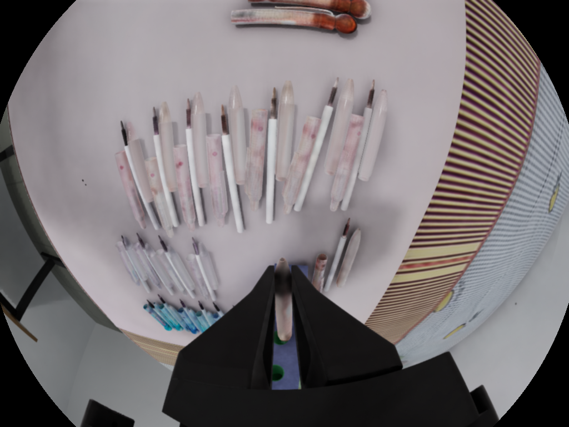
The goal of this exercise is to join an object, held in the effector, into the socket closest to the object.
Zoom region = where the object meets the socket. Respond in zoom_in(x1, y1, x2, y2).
zoom_in(240, 270, 340, 370)
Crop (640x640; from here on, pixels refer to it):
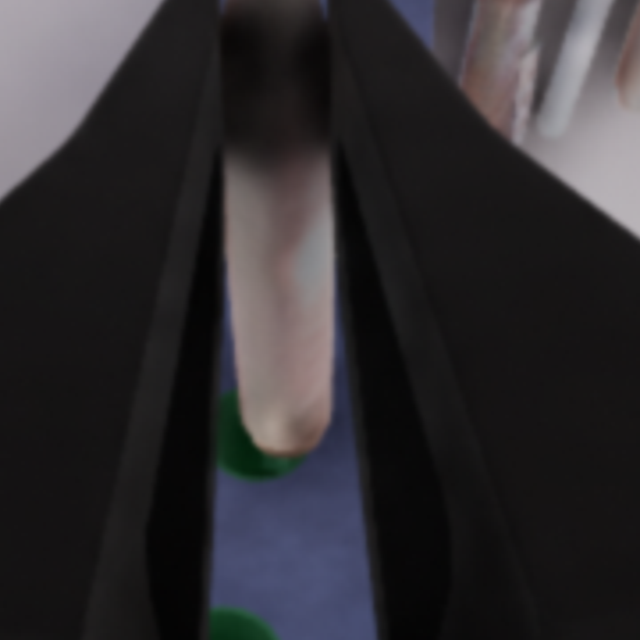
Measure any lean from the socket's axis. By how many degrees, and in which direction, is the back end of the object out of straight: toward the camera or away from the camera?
4°, away from the camera
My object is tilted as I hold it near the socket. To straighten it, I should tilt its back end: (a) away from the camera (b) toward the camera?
b
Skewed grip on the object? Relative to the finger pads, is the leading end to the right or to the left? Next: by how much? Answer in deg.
1° right
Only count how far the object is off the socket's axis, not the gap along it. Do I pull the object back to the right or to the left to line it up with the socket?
left
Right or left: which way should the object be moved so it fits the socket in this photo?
left
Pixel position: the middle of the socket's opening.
(257, 431)
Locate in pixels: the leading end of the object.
(286, 427)
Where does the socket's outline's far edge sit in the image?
(255, 388)
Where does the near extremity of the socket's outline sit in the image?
(260, 476)
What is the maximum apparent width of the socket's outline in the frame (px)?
101
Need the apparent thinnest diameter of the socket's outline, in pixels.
88
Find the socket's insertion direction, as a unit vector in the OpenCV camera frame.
[0.02, 0.83, 0.55]
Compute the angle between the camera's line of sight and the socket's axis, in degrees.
22
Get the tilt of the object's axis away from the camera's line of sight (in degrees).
26
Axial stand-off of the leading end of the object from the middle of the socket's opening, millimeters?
1.2 mm
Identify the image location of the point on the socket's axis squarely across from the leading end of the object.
(257, 428)
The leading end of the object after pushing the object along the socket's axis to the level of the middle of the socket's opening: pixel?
(286, 430)
